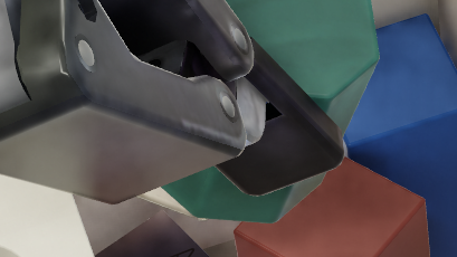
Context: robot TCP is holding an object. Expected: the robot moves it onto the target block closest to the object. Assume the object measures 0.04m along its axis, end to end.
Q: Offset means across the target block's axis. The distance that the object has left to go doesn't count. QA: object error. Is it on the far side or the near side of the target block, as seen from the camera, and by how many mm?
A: Near side, 9 mm
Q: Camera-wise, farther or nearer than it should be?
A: Nearer
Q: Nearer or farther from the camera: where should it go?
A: farther
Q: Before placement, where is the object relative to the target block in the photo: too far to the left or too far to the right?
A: It's too far to the left.
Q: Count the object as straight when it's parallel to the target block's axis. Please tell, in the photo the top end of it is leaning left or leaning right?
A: right
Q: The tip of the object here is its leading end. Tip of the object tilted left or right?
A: Left
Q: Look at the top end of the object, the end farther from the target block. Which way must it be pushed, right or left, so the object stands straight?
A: Left
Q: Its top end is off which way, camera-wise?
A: Toward the camera.
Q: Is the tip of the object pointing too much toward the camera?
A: No
